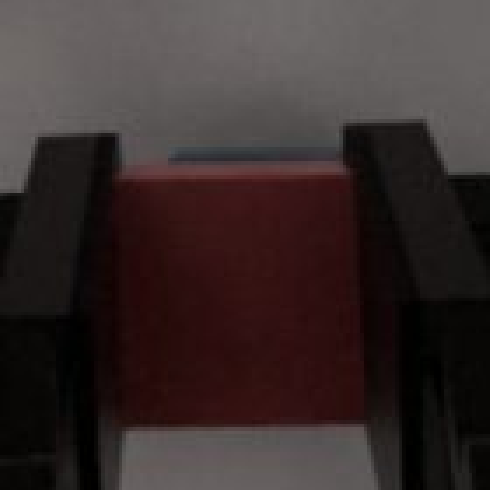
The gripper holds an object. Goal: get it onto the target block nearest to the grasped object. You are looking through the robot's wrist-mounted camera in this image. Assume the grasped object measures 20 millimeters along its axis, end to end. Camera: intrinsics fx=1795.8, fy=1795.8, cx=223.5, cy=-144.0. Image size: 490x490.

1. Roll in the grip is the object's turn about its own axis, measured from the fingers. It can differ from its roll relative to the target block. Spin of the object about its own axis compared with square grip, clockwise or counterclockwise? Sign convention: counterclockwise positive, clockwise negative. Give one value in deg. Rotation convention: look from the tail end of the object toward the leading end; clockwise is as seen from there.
-1
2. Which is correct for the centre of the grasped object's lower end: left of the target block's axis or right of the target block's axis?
Left
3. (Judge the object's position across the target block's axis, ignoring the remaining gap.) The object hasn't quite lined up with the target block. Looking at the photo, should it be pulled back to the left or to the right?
It should be pulled back to the right.
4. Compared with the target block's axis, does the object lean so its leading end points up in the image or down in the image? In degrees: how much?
0 degrees
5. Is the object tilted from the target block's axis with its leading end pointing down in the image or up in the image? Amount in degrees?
0 degrees
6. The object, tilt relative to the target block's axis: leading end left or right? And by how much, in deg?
1 degree left
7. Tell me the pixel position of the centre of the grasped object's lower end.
[236, 270]
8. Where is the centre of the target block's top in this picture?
[276, 269]
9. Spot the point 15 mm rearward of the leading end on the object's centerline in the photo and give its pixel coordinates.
[237, 292]
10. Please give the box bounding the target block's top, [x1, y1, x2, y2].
[166, 156, 388, 382]
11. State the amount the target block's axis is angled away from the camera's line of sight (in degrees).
7
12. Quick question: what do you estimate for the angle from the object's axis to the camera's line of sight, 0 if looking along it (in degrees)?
7
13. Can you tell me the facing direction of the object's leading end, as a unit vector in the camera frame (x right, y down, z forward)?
[0.00, 0.11, 0.99]
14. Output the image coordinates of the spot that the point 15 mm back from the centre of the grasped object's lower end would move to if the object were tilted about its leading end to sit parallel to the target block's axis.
[235, 292]
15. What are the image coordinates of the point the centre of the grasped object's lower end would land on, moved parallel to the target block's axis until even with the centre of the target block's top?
[236, 268]
